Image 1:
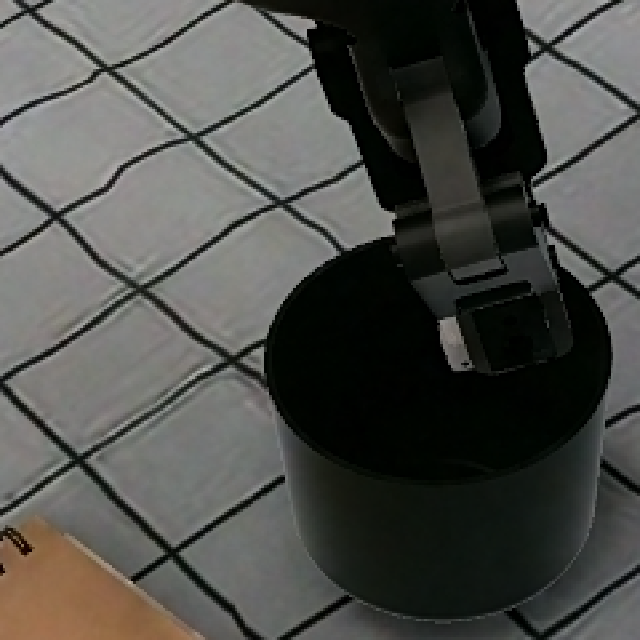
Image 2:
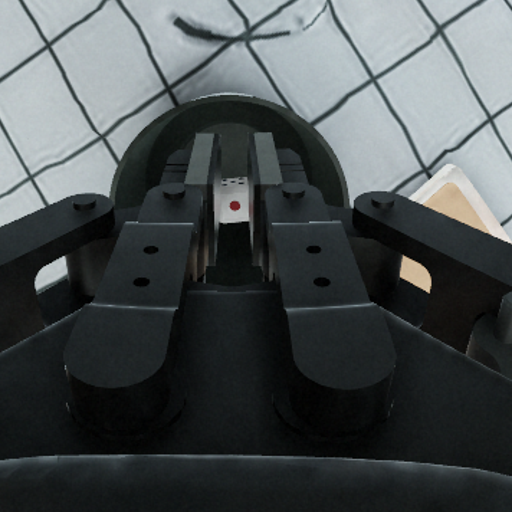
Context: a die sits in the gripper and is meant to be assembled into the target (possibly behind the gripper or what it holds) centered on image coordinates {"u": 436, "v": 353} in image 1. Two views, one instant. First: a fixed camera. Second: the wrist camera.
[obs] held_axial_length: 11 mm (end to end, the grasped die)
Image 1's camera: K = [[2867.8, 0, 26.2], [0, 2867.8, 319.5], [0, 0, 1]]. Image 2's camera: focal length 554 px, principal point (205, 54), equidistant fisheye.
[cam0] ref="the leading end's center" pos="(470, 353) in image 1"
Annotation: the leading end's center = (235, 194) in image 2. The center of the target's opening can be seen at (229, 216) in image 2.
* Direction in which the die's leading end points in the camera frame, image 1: [0.18, 0.69, 0.70]
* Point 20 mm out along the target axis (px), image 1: (433, 290)
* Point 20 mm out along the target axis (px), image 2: (229, 237)
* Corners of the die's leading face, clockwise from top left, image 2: (215, 178), (251, 174), (255, 209), (219, 212)
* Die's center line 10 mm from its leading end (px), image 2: (234, 204)
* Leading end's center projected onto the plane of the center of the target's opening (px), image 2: (235, 193)

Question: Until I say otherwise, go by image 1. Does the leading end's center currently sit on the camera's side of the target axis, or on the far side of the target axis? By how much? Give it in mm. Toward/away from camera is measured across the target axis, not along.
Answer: 1.0 mm to the camera's side

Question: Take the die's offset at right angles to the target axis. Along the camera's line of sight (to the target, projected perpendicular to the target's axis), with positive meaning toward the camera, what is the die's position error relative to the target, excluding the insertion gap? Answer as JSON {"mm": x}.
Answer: {"mm": 1.0}

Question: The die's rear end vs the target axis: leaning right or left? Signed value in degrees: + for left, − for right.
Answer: 3.0

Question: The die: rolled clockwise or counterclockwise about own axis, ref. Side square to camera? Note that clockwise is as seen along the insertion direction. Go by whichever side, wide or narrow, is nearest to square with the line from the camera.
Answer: Counterclockwise
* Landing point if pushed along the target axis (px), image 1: (470, 355)
